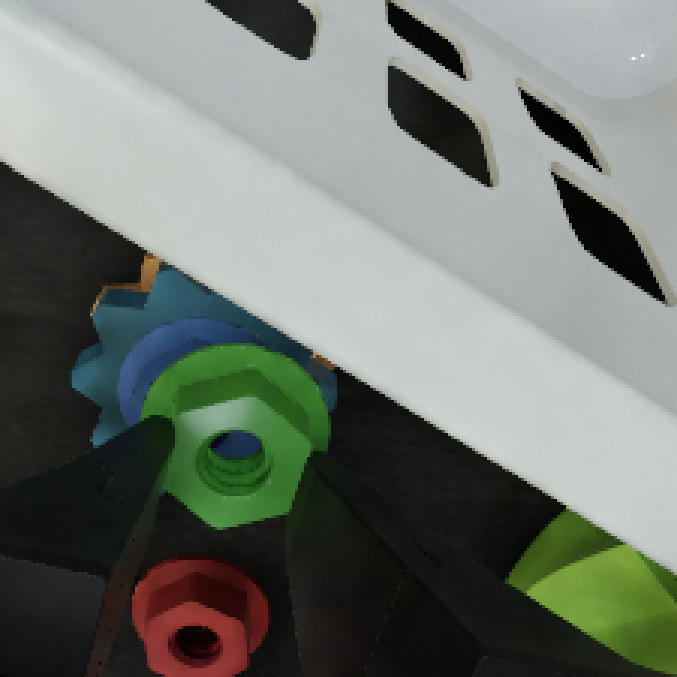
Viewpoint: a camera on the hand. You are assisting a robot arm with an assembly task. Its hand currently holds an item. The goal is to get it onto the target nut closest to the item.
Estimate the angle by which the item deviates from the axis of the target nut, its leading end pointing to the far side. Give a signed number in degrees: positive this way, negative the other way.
1
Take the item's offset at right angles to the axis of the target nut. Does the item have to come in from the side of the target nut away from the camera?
No
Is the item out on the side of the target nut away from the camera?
No
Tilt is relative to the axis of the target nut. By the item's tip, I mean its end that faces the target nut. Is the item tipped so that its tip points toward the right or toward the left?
Its tip points toward the left.
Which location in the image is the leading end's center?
(234, 426)
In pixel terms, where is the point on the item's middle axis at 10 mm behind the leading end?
(234, 457)
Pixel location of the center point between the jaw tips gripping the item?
(241, 452)
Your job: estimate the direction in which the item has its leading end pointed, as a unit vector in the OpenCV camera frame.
[0.02, -0.37, 0.93]
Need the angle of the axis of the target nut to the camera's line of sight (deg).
32
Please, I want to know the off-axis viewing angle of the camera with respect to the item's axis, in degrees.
31
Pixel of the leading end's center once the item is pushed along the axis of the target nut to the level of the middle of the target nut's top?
(236, 408)
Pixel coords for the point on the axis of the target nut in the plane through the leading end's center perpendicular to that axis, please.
(192, 444)
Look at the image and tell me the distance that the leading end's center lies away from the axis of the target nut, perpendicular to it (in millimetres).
8.7
